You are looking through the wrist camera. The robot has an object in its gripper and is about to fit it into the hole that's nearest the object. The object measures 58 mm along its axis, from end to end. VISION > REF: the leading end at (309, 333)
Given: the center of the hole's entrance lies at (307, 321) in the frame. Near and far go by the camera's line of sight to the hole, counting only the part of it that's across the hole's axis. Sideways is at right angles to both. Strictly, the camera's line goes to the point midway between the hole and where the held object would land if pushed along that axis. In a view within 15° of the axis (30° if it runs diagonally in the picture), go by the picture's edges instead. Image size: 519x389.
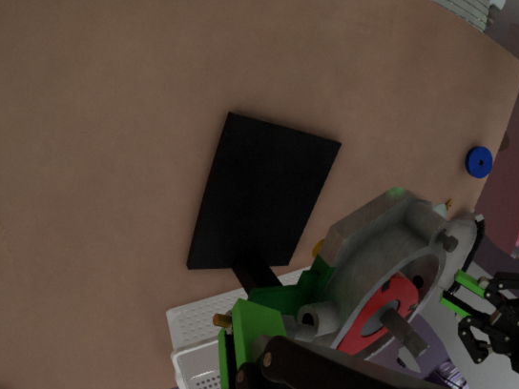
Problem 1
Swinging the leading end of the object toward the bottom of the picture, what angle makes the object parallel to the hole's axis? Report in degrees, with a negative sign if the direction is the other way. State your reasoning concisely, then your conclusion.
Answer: Leading end at (309, 333)
50 mm back along its center line: (230, 322)
If it were straight, that would be at (229, 348)
The difference has a component of 26.1 px toward the top of the picture
At about 2.08 px/mm, that's 26.1 / 2.08 = 12.5 mm
Its rear end leans asin(12.5 / 50) = 14° that way, so its leading end points toward the bottom of the picture
Answer: -14
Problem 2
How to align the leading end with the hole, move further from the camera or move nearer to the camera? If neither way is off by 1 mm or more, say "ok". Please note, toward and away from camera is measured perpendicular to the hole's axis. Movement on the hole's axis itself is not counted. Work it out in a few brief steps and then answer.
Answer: Leading end at (309, 333), hole at (307, 321)
Gap along the axis ≈ 4.3 mm
Pushed straight in, it lands at (315, 332)
Its miss has a component of 5.7 px nearer to the camera
Scale that way ≈ 1.09 px/mm
Offset = 5.7 / 1.09 = 5.2 mm
Answer: Further
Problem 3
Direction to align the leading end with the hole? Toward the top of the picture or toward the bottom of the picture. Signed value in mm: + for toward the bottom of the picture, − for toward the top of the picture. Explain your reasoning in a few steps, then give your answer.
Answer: Leading end at (309, 333), hole at (307, 321)
Gap along the axis ≈ 4.3 mm
Pushed straight in, it lands at (315, 332)
Its miss has a component of 12.4 px toward the bottom of the picture
Scale that way ≈ 1.7 px/mm
Offset = 12.4 / 1.7 = 7.3 mm
Answer: -7.3
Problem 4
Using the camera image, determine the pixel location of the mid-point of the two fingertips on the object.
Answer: (247, 324)
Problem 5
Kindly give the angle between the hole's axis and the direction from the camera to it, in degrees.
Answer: 52°
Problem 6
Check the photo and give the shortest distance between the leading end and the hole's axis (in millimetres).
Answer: 9.0 mm
